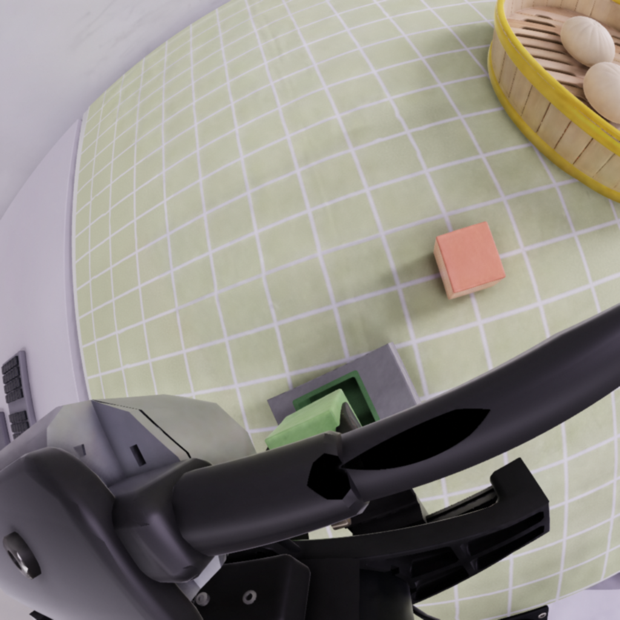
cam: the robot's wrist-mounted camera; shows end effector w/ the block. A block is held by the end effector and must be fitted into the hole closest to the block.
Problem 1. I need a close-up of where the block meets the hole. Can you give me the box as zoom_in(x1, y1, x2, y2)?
zoom_in(260, 360, 430, 530)
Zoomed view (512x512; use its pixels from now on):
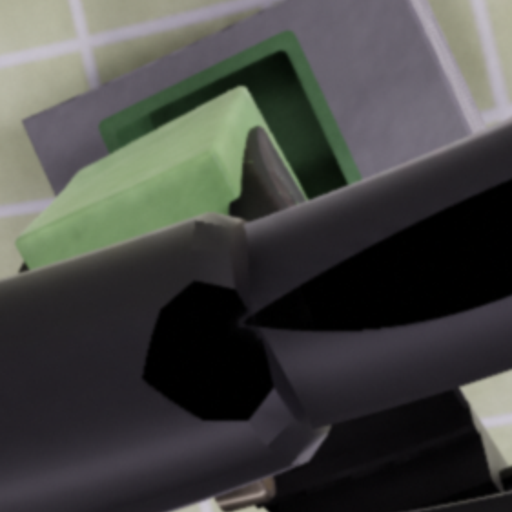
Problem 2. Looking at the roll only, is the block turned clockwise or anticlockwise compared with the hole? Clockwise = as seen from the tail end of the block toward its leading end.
anticlockwise
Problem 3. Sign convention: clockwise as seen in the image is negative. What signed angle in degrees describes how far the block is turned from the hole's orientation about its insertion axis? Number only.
2
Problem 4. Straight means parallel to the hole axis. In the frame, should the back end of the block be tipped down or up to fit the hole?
up
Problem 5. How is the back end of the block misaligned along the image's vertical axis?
Tilted down
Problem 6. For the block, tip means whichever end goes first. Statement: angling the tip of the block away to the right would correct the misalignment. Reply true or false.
true
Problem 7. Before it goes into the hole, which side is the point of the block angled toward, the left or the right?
It's angled toward the left.
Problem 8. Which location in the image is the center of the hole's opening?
(235, 179)
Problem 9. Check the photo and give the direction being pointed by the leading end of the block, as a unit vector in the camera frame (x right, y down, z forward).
[0.23, 0.02, 0.97]
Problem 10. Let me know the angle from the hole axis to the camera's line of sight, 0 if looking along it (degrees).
21
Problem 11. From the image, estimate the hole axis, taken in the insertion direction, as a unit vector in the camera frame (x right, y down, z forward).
[0.33, 0.07, 0.94]
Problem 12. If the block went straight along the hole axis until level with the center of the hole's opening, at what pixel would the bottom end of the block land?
(233, 180)
